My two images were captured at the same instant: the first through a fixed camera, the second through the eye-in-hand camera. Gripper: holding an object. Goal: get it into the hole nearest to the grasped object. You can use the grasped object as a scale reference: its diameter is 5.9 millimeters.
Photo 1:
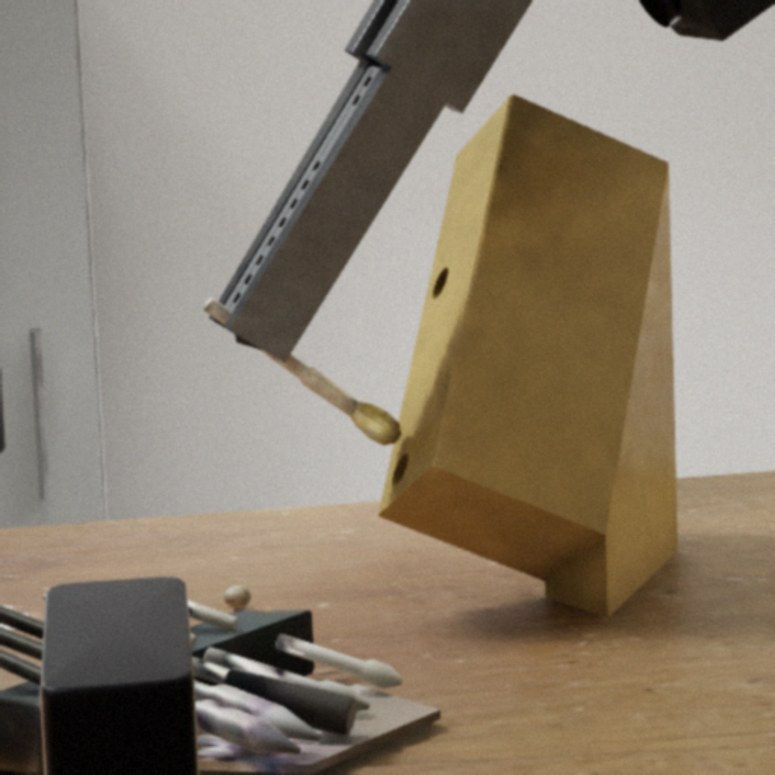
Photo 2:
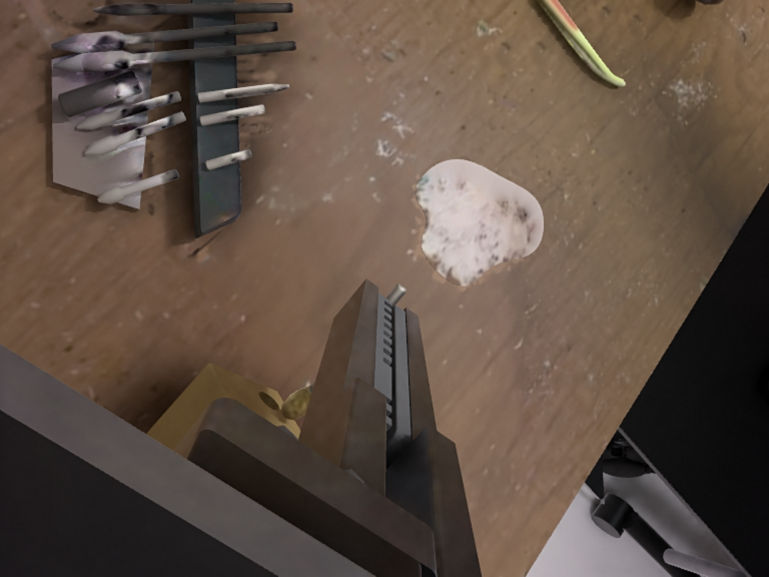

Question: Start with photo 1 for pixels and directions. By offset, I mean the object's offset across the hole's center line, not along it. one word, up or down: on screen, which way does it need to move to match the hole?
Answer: down

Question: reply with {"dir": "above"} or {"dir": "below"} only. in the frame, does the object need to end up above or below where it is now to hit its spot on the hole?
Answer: {"dir": "below"}

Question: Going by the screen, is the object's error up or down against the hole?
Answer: The error is up on the screen.

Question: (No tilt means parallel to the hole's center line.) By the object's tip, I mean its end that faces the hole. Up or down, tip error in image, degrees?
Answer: Down 13°

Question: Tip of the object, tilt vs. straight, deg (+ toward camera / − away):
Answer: -6°

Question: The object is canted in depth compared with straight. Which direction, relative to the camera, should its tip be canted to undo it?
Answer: Toward the camera

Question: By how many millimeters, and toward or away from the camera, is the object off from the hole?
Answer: 4.5 mm away from the camera.
